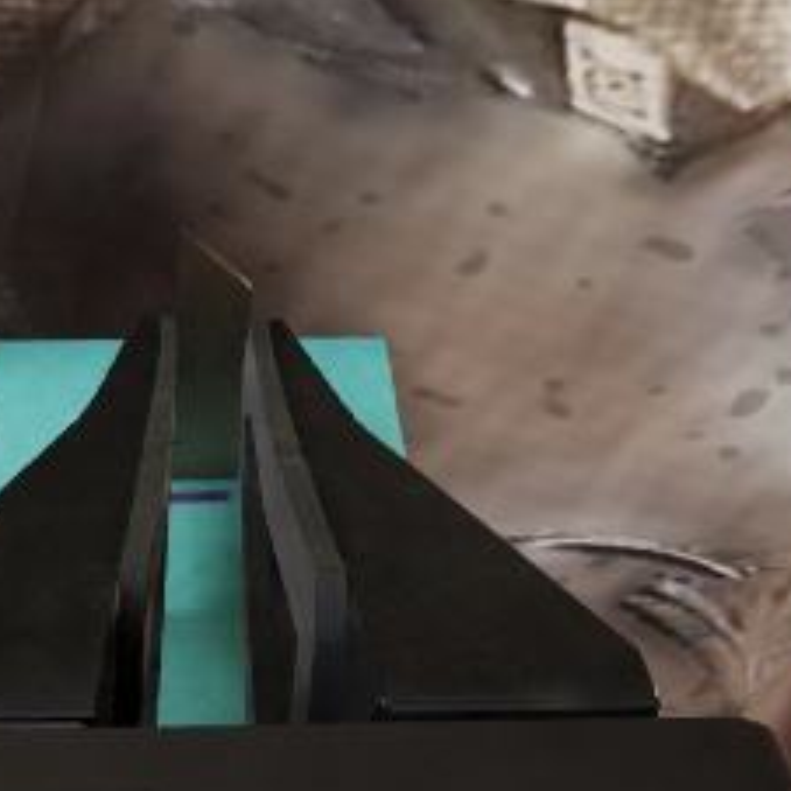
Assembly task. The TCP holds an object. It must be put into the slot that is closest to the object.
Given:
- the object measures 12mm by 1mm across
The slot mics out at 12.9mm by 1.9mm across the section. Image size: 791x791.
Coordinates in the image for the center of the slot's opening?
(187, 497)
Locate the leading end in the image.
(199, 478)
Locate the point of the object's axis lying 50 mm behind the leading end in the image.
(208, 300)
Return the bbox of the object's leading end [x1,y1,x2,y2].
[161, 474, 236, 481]
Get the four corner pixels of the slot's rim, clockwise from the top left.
(147, 492), (228, 491), (228, 501), (146, 503)
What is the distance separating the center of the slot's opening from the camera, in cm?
20.0 cm
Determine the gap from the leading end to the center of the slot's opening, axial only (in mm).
1 mm
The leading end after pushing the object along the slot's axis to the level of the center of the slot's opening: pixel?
(199, 482)
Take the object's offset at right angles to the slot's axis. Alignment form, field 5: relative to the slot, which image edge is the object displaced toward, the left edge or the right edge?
Right edge
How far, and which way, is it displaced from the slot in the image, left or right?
2 mm right
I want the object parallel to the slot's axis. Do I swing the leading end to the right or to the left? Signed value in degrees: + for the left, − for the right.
-1
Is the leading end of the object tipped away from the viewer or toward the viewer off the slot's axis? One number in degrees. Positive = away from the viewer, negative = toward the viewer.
11
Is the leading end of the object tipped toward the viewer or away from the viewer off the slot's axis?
Away
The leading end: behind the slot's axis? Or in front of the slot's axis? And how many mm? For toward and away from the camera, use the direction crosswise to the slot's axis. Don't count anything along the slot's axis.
Behind, 3 mm
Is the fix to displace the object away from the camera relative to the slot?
No
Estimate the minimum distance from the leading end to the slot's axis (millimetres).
3 mm
